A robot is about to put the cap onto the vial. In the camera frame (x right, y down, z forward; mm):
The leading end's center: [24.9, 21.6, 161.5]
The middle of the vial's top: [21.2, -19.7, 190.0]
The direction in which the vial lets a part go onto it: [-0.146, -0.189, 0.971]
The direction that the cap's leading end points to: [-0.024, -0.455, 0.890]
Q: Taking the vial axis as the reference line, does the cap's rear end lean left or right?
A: Left
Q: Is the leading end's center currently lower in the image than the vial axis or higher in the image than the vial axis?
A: Lower
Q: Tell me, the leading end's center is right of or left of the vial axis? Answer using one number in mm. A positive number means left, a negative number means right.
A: 2
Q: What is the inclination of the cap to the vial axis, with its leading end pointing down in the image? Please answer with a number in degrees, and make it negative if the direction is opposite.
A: -16.1
